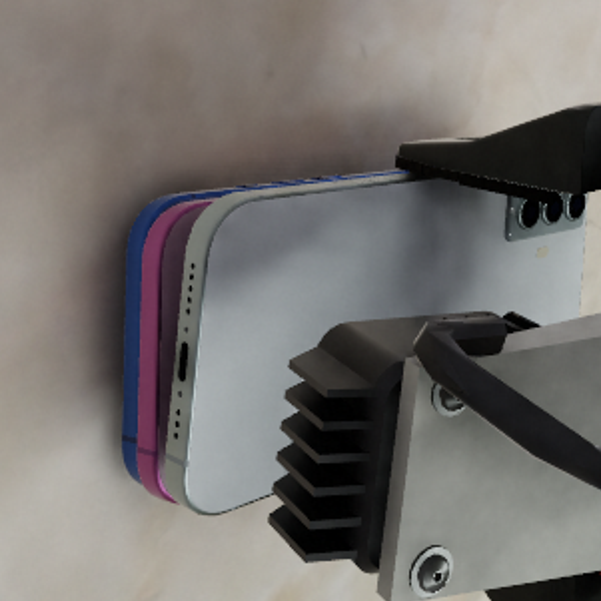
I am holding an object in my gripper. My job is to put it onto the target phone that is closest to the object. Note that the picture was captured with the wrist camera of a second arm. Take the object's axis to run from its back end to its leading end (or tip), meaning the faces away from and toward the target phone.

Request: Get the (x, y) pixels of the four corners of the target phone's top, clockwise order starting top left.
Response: [159, 207], [539, 163], [544, 382], [152, 522]
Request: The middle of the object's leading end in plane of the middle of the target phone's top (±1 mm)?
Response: No
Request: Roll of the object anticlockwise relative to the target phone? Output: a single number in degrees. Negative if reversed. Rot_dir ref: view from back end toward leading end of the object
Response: 0
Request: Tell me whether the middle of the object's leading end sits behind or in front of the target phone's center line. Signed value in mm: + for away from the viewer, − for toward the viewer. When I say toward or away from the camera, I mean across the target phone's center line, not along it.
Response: -9.2
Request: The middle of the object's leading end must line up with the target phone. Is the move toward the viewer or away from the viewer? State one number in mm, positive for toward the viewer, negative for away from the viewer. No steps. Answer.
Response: -9.2
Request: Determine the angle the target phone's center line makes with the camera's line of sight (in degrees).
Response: 45°
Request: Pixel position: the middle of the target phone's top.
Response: [382, 308]
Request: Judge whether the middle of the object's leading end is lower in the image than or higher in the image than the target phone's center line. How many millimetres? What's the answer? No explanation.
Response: Higher, 2.5 mm
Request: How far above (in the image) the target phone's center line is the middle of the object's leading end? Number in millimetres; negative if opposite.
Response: 2.5
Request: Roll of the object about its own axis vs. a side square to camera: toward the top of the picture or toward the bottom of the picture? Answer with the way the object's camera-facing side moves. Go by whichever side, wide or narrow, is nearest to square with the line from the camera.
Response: Down
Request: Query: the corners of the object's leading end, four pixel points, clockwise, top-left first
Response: [188, 196], [573, 152], [556, 375], [156, 521]
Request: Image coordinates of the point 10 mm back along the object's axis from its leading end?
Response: [431, 310]
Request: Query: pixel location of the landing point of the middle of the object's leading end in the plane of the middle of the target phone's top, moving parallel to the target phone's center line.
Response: [360, 296]
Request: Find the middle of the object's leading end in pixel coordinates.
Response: [404, 301]
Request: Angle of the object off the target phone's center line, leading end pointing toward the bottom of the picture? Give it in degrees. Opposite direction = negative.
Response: -7
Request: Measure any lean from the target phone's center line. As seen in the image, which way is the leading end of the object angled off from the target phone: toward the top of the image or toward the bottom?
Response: top
